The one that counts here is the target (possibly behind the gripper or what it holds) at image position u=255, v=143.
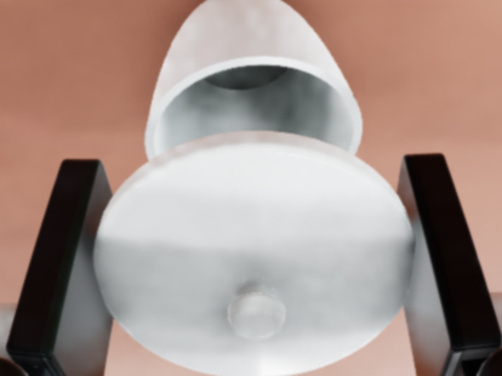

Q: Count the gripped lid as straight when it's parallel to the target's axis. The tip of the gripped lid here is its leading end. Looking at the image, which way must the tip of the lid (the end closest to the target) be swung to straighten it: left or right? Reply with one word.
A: left
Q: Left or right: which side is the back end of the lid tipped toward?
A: Left
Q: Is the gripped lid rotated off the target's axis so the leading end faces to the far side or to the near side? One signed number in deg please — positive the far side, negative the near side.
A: 15
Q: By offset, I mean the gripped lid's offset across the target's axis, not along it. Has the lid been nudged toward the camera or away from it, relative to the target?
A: Toward it
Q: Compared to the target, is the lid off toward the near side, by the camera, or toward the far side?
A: Toward the near side, 2.5 mm.
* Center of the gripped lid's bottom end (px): (255, 264)
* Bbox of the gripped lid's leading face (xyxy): [97, 128, 411, 360]
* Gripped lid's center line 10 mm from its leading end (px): (256, 310)
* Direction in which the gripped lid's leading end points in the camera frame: [-0.04, -0.45, 0.89]
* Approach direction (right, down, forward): [-0.12, -0.65, 0.75]
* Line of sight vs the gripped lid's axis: 43°
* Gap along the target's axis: 29.4 mm
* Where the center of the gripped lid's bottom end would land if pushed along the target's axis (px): (240, 136)
